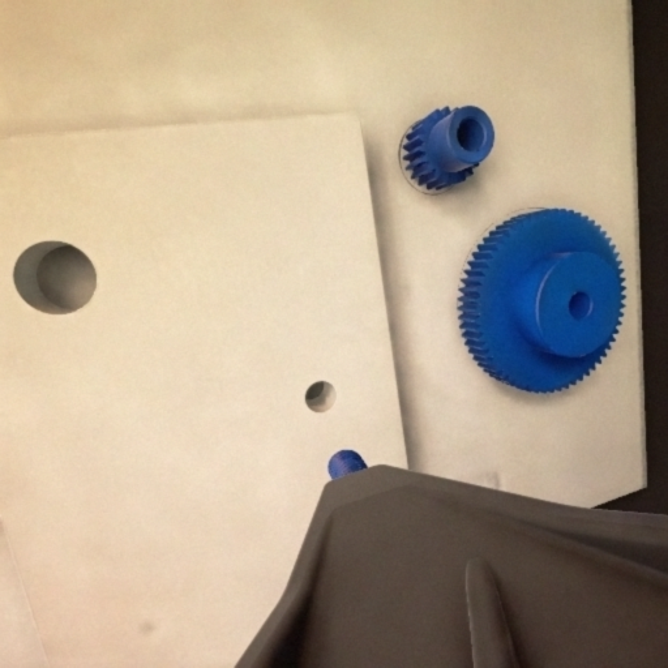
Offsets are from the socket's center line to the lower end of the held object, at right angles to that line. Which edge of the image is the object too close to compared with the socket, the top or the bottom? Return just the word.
bottom
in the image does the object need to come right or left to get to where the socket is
right
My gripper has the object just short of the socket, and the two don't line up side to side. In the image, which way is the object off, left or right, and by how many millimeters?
Left, 1 mm
